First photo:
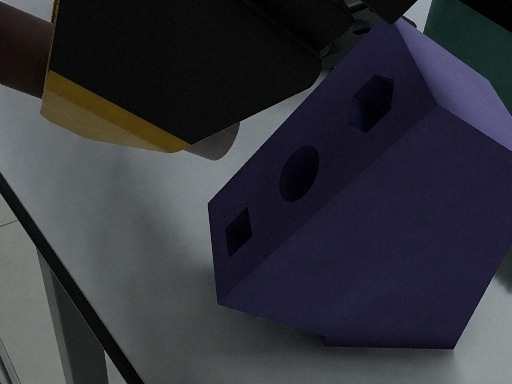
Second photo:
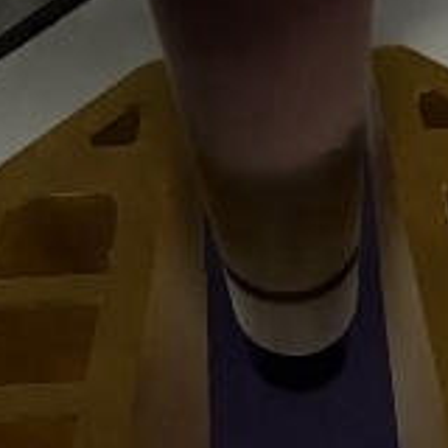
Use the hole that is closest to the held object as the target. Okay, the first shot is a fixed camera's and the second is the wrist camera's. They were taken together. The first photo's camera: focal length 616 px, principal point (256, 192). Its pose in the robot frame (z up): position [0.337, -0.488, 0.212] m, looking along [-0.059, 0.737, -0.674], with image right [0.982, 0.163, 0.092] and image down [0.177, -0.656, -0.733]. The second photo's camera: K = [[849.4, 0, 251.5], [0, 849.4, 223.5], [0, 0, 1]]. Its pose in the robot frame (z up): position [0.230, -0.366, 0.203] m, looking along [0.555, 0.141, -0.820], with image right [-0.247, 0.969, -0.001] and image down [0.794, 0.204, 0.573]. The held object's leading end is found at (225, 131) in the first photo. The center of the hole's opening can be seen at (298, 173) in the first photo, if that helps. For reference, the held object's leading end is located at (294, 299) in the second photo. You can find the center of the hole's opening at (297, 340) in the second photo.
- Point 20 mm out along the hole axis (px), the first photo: (250, 151)
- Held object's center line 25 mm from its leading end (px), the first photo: (151, 102)
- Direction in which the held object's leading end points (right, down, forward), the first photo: [0.83, 0.29, 0.48]
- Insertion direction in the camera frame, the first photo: [0.79, 0.34, 0.51]
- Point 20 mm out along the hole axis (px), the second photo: (294, 308)
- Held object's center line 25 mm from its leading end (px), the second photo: (287, 228)
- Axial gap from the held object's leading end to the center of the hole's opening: 32 mm
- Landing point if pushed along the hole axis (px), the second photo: (299, 351)
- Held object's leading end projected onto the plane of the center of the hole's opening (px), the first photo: (302, 168)

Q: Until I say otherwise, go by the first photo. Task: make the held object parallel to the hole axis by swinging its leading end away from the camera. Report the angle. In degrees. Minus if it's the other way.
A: +1

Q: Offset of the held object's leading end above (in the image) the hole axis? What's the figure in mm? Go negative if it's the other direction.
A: +2

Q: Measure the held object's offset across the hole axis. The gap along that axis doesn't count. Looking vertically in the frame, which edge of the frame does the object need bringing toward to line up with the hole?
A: The bottom edge

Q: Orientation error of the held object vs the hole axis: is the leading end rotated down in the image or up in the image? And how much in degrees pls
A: Up, 4 degrees

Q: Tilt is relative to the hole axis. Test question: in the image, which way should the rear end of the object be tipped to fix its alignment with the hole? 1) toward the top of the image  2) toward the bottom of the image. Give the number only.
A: 1

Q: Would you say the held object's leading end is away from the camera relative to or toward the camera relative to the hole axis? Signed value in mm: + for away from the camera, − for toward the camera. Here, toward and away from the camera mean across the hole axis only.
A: -1

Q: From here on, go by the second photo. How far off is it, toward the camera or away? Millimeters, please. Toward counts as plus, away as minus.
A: +2 mm

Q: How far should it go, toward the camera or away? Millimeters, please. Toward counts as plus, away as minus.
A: -2 mm
